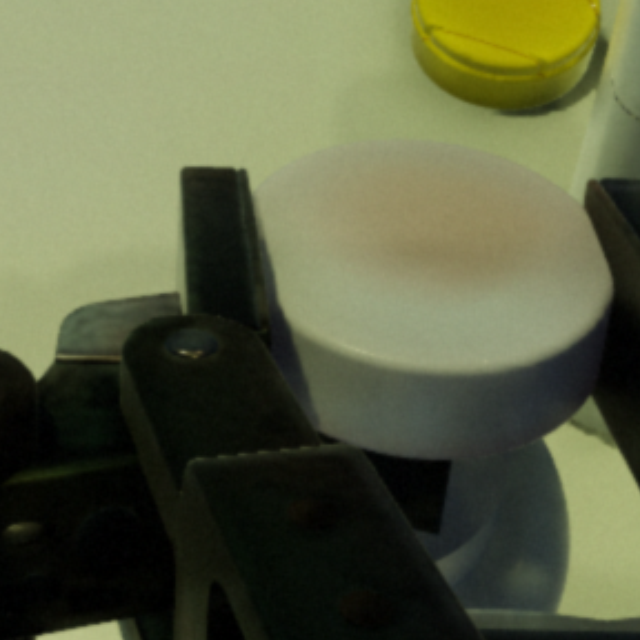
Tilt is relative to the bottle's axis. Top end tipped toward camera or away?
away

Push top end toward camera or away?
toward

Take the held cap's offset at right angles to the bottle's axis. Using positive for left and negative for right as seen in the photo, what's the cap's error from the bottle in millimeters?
-3.5 mm

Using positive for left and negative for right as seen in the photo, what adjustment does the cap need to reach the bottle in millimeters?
+3.5 mm

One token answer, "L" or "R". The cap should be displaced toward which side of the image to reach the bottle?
L
